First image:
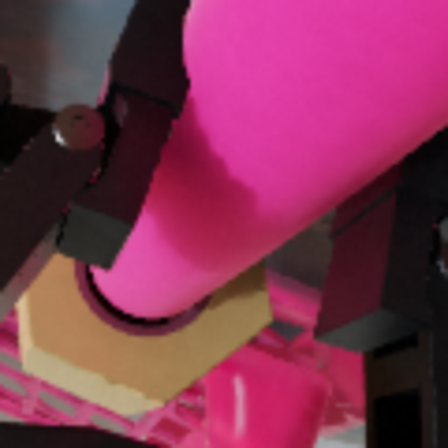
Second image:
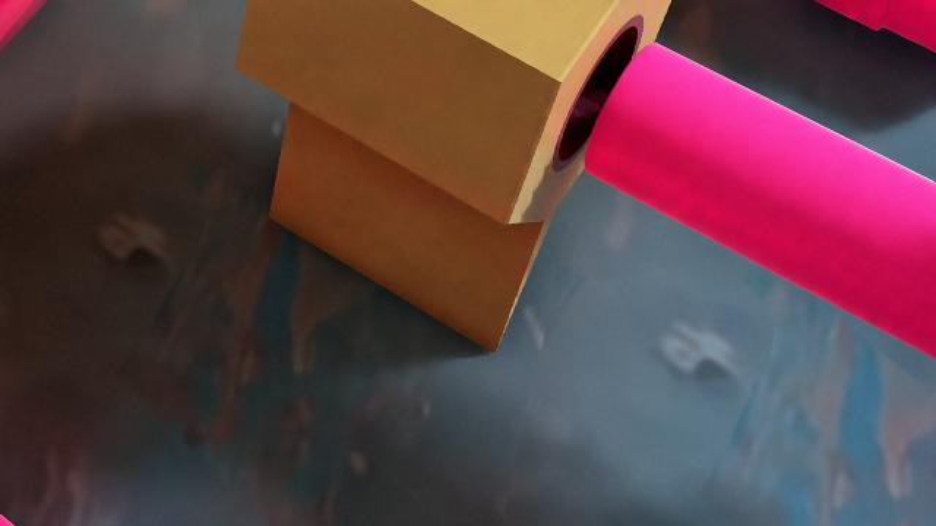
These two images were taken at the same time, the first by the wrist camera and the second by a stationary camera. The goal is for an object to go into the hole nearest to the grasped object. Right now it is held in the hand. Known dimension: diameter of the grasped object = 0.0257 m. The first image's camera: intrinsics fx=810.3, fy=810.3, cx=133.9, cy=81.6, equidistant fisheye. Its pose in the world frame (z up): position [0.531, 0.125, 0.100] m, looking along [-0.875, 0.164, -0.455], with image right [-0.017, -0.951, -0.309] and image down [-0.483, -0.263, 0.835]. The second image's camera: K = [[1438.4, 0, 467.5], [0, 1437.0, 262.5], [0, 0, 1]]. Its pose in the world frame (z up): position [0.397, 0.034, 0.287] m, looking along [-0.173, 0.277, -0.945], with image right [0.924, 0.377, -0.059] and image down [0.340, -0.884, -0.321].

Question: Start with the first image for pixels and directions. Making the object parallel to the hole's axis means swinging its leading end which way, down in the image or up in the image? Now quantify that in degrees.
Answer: 2° down
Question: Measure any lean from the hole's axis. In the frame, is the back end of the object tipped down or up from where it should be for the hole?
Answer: down
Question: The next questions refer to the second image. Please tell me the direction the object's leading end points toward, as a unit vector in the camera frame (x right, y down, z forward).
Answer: [-0.84, -0.48, 0.26]
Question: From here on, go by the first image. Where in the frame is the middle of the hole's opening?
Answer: (147, 265)
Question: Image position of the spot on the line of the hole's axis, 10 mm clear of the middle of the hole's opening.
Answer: (155, 254)
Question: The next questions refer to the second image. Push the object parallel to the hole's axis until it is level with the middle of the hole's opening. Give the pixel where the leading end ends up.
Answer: (598, 95)
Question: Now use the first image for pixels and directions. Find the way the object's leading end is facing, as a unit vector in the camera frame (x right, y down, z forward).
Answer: [-0.14, 0.40, 0.91]
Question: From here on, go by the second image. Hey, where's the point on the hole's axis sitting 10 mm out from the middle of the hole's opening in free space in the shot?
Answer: (647, 121)
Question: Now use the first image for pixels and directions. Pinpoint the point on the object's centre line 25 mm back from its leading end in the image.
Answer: (173, 231)
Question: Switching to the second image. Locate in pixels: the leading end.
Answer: (620, 107)
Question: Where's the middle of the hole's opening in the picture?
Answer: (598, 94)
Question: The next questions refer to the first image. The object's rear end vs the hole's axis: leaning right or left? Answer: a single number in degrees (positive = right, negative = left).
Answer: -1
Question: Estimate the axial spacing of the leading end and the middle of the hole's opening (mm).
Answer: 4
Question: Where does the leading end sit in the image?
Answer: (151, 257)
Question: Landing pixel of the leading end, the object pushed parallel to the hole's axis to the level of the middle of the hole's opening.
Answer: (147, 262)
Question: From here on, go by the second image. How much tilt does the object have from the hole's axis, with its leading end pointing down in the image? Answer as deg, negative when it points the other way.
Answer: 1
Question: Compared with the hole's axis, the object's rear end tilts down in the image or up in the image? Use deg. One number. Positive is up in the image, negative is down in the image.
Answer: 1
